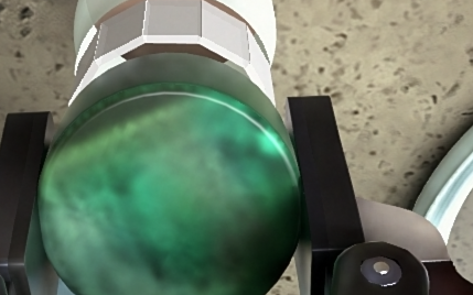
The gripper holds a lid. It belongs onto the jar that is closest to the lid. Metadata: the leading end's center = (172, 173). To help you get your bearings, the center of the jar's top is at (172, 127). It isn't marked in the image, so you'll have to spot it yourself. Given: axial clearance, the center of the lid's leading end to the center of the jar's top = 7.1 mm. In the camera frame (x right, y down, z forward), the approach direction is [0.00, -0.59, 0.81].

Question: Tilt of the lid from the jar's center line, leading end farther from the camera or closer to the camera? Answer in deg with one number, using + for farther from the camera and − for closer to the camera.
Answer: 14
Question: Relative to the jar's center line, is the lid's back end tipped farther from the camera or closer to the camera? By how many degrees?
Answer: Closer, 14 degrees
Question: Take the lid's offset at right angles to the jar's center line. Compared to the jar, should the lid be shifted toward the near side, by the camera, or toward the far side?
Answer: Toward the near side, 4.7 mm.
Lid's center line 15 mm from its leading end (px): (170, 210)
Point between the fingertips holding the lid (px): (173, 143)
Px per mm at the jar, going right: 5.8
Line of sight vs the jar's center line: 33 degrees
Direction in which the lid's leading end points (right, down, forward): [-0.01, -0.38, 0.93]
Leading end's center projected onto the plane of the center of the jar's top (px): (173, 149)
